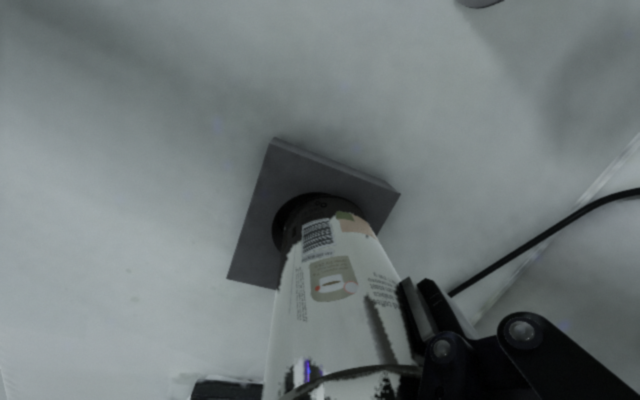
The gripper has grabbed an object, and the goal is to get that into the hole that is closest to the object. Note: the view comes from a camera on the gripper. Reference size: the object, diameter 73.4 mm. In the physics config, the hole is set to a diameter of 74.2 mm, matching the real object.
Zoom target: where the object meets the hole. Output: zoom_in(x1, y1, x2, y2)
zoom_in(170, 60, 510, 400)
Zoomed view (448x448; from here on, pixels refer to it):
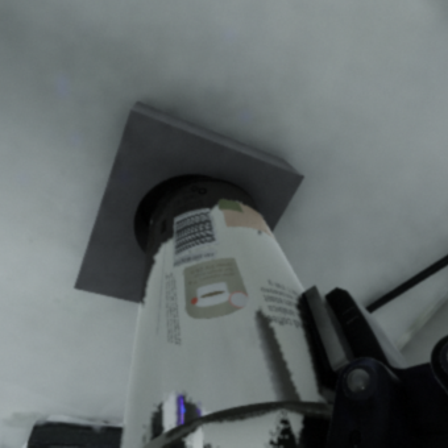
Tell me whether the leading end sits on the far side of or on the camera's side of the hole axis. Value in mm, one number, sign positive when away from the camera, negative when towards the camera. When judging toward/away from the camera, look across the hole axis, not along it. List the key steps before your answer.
Leading end at [205, 229], hole at [191, 226]
Gap along the axis ≈ 1.5 mm
Pushed straight in, it lands at [205, 227]
Its miss has a component of 4.0 px away from the camera
Scale that way ≈ 1.29 px/mm
Offset = 4.0 / 1.29 = 3.1 mm
Answer: 3.1
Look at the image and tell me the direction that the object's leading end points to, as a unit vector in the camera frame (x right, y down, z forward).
[-0.08, -0.40, 0.91]
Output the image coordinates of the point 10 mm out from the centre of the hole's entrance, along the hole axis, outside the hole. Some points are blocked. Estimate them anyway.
[192, 235]
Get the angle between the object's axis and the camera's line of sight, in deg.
33°
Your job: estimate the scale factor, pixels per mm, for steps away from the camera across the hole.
1.3
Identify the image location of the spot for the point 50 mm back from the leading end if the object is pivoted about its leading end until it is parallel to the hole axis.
[217, 283]
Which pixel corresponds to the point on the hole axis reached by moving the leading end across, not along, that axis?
[191, 227]
